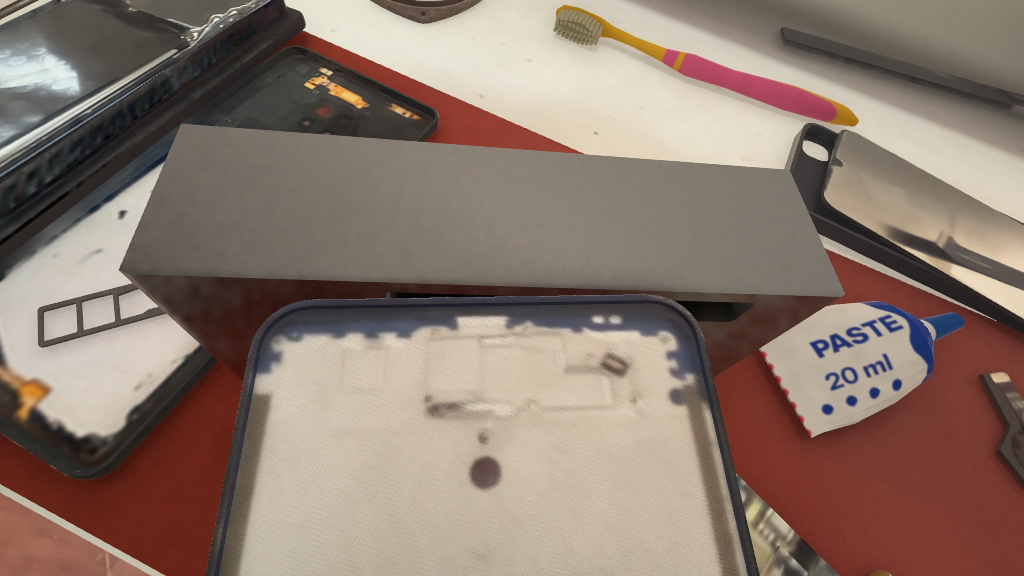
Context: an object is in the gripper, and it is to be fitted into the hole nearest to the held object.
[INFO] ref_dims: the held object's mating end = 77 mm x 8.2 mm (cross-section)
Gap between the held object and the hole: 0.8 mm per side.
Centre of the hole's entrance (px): [576, 308]
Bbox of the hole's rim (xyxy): [385, 292, 757, 322]
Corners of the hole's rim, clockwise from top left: [385, 292], [757, 302], [732, 322], [389, 314]
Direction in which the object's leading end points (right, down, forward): [-0.05, -0.90, 0.42]
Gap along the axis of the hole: 5 mm
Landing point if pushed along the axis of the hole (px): [483, 281]

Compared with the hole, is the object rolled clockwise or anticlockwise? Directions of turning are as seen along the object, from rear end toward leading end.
Anticlockwise

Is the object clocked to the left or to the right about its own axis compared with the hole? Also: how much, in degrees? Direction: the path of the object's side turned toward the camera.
4.4° left

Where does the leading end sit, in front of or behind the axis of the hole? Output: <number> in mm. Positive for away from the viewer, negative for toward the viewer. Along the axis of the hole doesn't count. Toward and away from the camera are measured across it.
-14

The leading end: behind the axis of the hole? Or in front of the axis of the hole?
In front

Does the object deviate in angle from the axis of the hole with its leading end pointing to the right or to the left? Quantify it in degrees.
0.1° right

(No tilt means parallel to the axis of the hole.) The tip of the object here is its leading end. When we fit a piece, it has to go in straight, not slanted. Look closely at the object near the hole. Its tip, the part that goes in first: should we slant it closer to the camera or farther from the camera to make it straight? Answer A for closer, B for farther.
B
